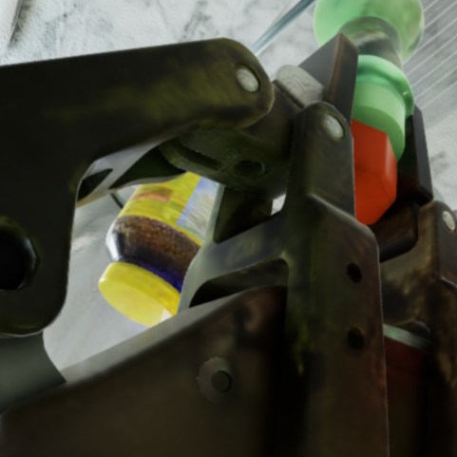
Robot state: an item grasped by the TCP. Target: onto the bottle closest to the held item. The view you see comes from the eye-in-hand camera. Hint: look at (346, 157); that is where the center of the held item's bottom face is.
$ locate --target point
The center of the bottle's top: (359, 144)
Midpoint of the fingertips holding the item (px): (357, 90)
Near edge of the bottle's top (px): (363, 105)
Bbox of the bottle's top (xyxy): [314, 106, 404, 178]
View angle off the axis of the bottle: 36.5°
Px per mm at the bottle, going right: 4.1
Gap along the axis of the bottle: 1 mm
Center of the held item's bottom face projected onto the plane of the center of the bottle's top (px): (347, 154)
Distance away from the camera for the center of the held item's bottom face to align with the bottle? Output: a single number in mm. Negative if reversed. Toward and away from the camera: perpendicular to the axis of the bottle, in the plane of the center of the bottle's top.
-3
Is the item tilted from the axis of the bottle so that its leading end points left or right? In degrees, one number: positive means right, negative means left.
0.5
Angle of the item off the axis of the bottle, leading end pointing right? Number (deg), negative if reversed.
0.5
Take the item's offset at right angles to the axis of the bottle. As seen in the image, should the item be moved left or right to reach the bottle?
Right
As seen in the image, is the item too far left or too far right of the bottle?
Too far left
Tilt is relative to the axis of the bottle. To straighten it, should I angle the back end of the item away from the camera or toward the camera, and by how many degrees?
Toward the camera, 5.9 degrees
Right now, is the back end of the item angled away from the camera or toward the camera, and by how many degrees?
Away from the camera, 5.9 degrees
